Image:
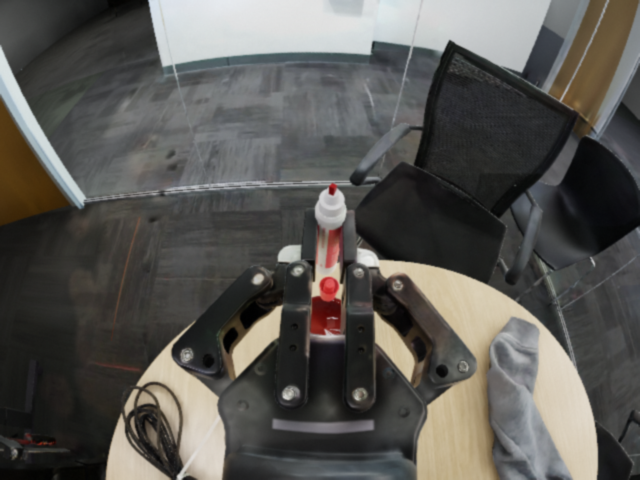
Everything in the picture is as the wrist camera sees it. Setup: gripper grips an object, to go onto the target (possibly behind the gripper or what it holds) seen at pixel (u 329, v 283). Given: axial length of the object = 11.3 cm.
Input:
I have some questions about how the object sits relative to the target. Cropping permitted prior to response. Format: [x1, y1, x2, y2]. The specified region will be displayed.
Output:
[280, 210, 380, 310]
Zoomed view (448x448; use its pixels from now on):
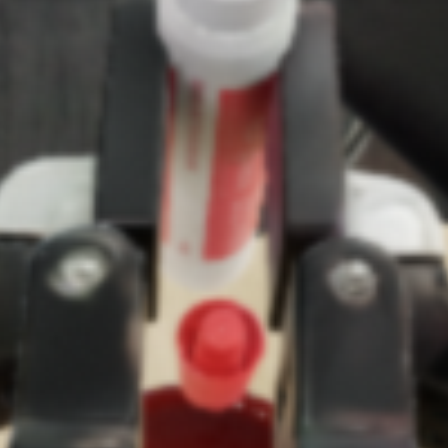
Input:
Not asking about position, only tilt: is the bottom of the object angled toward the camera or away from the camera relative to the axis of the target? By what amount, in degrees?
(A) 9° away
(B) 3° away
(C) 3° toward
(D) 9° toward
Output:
A
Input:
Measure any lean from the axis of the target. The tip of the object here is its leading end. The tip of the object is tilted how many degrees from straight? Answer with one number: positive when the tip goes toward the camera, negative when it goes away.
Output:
-9°
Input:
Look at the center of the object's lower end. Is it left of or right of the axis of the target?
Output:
left
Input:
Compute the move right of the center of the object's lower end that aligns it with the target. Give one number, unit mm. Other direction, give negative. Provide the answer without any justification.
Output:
6.1
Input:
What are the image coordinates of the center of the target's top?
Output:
(222, 328)
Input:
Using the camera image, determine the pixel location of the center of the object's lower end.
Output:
(201, 244)
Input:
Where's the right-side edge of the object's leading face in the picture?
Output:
(251, 251)
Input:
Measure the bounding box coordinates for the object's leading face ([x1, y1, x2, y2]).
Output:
[151, 198, 252, 293]
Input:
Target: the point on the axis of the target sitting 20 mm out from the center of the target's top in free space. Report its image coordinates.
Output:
(229, 284)
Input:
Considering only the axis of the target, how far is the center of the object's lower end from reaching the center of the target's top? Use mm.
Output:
36.0 mm
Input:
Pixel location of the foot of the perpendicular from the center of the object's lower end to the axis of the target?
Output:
(236, 244)
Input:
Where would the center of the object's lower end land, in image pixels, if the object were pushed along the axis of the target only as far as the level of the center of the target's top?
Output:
(192, 328)
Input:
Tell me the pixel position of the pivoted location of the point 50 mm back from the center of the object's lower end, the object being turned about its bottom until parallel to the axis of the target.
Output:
(219, 84)
